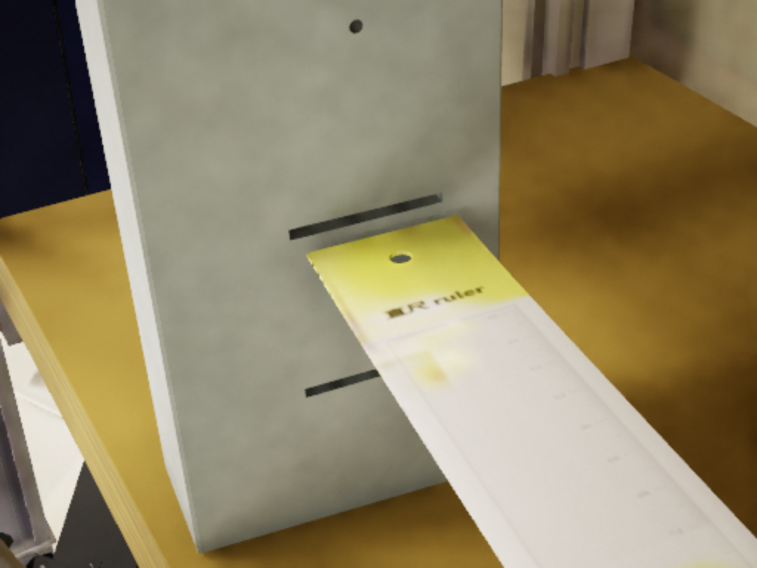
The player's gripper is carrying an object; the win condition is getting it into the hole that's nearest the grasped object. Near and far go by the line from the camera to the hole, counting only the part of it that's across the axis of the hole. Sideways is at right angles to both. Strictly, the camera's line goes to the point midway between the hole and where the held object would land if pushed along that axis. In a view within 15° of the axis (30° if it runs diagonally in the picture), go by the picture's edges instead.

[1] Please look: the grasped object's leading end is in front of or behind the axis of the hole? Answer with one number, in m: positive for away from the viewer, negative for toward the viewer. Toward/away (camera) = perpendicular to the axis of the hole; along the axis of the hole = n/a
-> 0.0029
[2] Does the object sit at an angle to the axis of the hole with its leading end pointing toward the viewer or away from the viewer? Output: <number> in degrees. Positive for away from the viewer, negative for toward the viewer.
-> 4
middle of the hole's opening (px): [367, 215]
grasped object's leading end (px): [383, 235]
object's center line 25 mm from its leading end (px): [423, 285]
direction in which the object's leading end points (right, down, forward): [-0.34, -0.46, 0.82]
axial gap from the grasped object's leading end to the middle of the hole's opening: 0.0060 m
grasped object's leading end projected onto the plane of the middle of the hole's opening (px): [374, 223]
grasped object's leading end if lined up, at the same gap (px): [376, 228]
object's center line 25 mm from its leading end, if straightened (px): [427, 291]
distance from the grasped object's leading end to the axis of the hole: 0.0029 m
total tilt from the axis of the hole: 4 degrees
